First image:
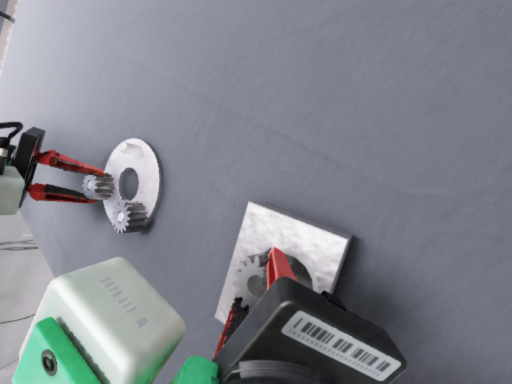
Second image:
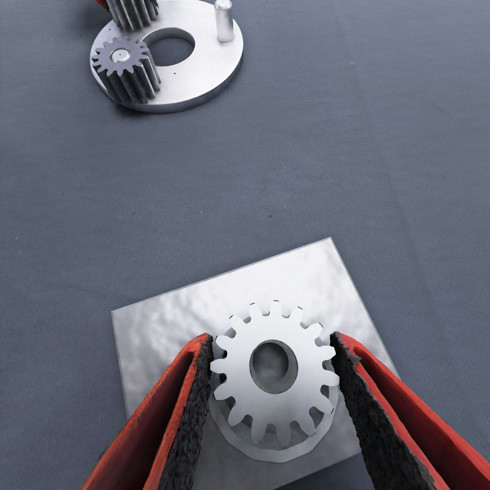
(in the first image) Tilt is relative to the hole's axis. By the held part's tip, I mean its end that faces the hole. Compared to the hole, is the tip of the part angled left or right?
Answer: Right.

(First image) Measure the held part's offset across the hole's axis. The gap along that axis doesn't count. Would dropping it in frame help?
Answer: Yes

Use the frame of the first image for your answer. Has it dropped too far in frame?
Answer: No

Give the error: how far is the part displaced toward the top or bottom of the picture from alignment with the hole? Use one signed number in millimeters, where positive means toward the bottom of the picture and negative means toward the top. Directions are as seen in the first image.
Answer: -4.5 mm

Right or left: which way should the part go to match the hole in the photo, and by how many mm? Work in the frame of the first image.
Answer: Right, 6.6 mm

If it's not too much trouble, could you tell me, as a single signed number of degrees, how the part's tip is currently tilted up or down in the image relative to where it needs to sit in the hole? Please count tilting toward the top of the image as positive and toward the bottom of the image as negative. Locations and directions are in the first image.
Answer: -1.9°

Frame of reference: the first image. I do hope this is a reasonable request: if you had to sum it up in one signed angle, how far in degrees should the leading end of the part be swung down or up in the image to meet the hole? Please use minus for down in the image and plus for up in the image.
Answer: +1.9°
